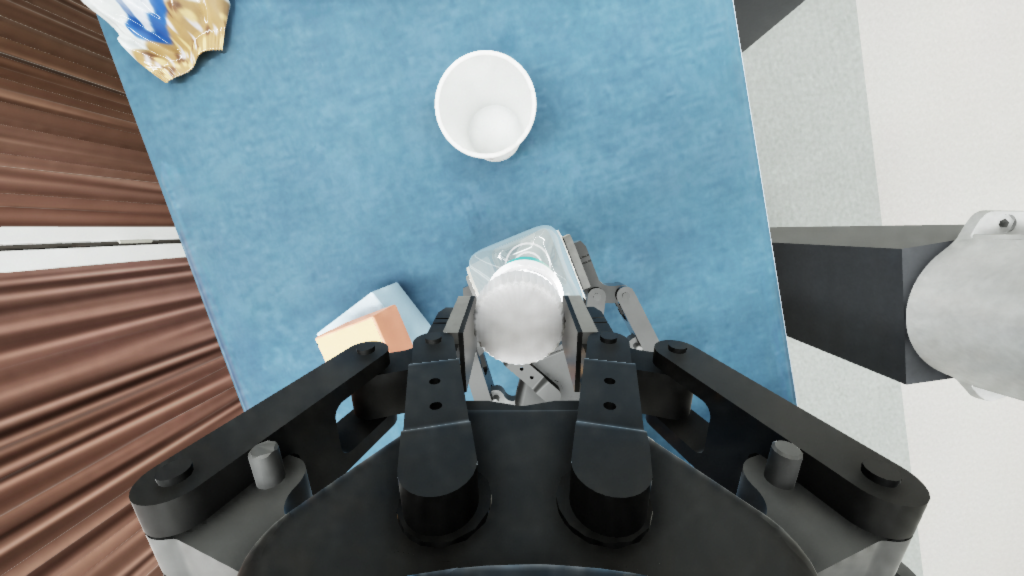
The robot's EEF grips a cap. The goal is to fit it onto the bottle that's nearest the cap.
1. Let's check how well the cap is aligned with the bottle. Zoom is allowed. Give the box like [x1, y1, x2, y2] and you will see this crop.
[440, 240, 590, 390]
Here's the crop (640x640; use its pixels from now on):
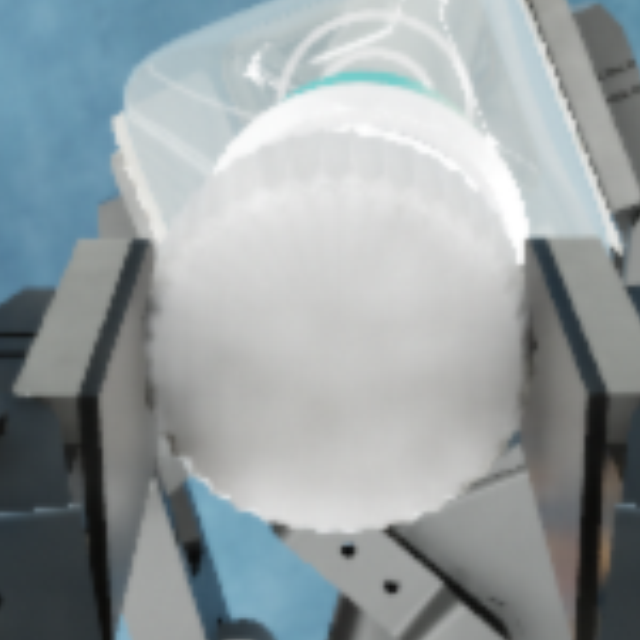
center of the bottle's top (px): (357, 276)

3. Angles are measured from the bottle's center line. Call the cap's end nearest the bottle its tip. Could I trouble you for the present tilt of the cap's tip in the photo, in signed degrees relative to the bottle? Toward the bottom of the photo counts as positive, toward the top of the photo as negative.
-12°

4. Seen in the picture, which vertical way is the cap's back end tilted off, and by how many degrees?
Down, 12°
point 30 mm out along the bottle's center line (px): (353, 344)

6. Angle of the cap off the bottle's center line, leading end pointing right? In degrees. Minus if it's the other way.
-1
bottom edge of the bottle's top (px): (356, 420)
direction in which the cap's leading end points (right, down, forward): [0.02, -0.35, 0.94]
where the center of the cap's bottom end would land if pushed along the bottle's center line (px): (338, 291)
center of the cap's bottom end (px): (337, 304)

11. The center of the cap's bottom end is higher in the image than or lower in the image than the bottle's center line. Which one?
lower
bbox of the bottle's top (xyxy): [211, 129, 505, 417]
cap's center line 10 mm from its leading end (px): (337, 348)
